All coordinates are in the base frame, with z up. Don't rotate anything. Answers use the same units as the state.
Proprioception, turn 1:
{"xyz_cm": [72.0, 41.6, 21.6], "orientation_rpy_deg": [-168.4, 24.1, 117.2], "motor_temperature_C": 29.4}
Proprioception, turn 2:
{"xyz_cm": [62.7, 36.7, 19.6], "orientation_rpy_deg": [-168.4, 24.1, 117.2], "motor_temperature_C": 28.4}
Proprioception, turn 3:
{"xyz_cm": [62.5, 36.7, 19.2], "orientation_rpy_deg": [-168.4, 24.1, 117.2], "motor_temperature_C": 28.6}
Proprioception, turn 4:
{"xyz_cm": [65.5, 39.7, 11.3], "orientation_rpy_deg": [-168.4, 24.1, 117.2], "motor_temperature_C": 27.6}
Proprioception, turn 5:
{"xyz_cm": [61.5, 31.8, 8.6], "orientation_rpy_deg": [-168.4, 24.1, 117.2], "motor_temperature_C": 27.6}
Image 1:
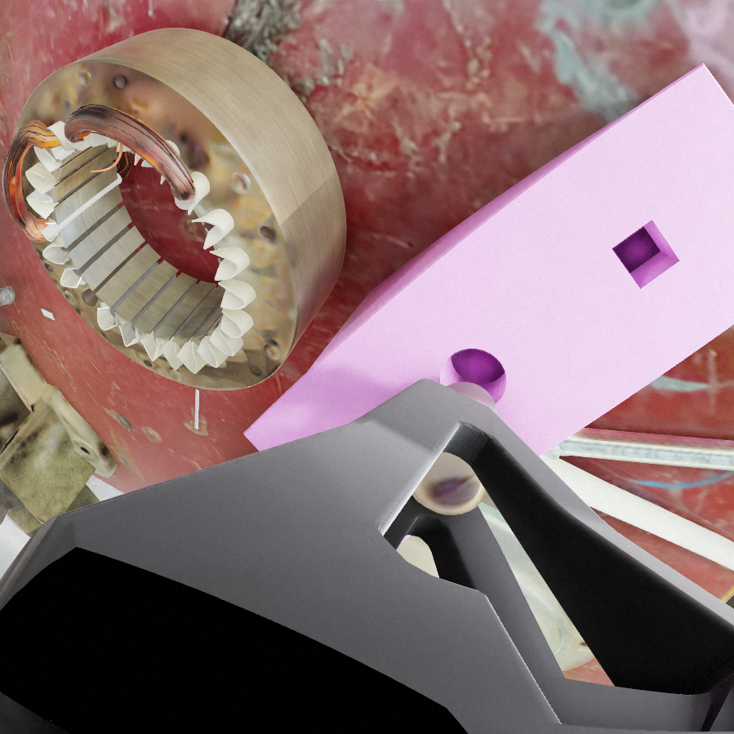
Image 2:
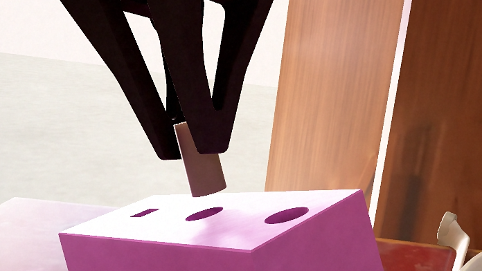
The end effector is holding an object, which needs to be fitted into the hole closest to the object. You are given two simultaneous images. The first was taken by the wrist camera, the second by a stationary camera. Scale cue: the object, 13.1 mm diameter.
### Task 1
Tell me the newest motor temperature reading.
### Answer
27.6 C
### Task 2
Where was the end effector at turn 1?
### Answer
[72.0, 41.6, 21.6]
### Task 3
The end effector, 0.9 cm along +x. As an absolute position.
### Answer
[62.4, 31.8, 8.6]
